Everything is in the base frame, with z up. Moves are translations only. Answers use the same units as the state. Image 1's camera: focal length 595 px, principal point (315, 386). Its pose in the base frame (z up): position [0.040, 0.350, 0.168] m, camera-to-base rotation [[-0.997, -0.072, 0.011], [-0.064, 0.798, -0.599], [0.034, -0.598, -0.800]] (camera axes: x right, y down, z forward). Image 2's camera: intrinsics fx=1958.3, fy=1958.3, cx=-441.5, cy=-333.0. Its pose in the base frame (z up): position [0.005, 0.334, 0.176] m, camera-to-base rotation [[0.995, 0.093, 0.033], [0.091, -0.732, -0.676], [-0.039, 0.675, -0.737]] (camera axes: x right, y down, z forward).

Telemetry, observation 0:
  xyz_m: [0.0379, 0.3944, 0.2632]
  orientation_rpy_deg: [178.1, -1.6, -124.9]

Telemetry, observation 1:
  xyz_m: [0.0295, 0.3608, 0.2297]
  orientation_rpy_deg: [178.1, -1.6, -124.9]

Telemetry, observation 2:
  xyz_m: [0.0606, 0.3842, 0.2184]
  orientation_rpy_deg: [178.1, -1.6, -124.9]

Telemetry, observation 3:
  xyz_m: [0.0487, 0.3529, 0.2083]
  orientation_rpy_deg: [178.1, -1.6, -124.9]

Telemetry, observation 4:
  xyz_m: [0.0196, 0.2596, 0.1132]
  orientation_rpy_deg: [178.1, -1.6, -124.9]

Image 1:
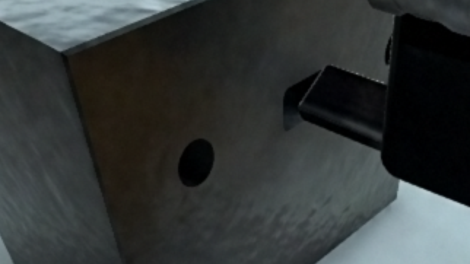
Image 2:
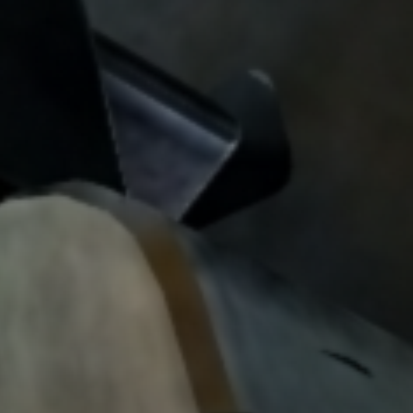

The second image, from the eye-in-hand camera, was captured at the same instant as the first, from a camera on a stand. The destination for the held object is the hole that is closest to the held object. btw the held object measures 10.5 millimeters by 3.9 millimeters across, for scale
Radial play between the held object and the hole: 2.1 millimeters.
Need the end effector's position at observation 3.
[0.0487, 0.3529, 0.2083]
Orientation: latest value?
[178.1, -1.6, -124.9]
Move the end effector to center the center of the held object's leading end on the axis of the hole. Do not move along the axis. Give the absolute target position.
[0.0190, 0.2588, 0.1108]
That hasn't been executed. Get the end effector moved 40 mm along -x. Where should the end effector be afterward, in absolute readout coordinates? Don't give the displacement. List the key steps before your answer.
Now at [0.0196, 0.2596, 0.1132]
Move by [-0.0400, 0.0000, 0.0000]
x: 0.0196 - 0.0400 = -0.0204
y: 0.2596 + 0.0000 = 0.2596
z: 0.1132 + 0.0000 = 0.1132
=> [-0.0204, 0.2596, 0.1132]
